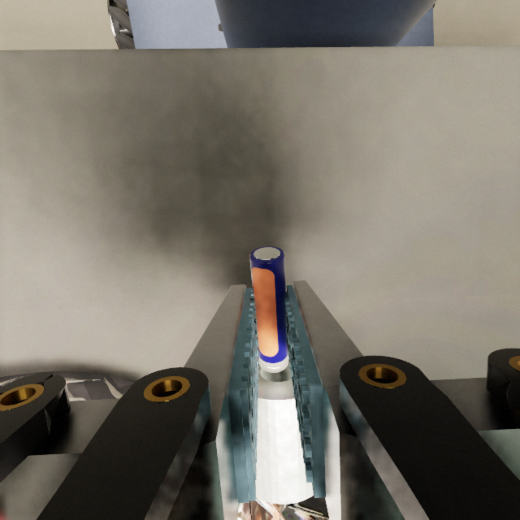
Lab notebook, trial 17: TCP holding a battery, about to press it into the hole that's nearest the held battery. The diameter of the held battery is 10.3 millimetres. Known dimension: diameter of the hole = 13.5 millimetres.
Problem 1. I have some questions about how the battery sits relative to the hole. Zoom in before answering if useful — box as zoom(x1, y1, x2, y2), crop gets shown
zoom(180, 260, 340, 420)
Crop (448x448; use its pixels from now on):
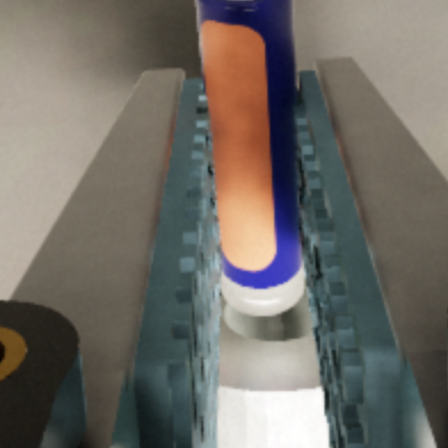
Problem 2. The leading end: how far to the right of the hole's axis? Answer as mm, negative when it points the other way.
-1.6
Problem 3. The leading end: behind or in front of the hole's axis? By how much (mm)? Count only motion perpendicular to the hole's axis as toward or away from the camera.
in front, 0.6 mm
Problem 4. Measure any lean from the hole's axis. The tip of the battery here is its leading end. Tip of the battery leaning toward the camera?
No
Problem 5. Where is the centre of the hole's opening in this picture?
(276, 312)
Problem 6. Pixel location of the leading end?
(263, 294)
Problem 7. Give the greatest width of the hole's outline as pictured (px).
107 px
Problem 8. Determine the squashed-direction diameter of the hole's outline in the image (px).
55 px
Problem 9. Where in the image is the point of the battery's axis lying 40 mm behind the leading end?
(245, 17)
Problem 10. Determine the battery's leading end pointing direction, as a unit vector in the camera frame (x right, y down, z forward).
[0.07, 0.88, 0.47]
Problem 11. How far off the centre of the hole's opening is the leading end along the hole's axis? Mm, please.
2.9 mm
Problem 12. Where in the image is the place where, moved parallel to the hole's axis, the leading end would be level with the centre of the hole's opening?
(264, 315)
